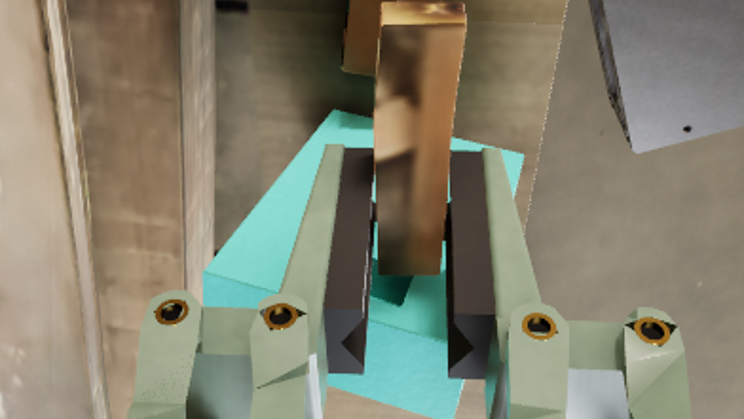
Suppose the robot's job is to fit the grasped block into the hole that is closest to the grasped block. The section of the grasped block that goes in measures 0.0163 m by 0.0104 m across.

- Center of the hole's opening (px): [369, 276]
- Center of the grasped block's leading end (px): [408, 262]
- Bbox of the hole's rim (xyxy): [319, 248, 416, 307]
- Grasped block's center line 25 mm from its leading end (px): [411, 190]
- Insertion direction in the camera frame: [-0.10, 0.82, 0.56]
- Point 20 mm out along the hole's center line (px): [377, 215]
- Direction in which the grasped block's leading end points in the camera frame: [0.00, 0.75, 0.67]
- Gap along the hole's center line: 5.8 mm
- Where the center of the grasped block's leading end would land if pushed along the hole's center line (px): [406, 279]
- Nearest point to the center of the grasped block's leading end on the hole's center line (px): [371, 259]
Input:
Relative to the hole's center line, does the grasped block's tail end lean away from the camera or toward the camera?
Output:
Toward
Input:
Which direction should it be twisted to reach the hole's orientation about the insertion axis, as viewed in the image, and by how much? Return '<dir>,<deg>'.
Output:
clockwise,15
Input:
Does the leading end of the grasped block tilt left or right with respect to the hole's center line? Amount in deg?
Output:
5° right
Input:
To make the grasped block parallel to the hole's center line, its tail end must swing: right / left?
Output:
Right
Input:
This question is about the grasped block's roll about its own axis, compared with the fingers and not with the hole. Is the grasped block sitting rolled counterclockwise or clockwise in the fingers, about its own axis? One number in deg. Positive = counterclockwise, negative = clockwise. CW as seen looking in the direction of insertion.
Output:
1
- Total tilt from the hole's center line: 9°
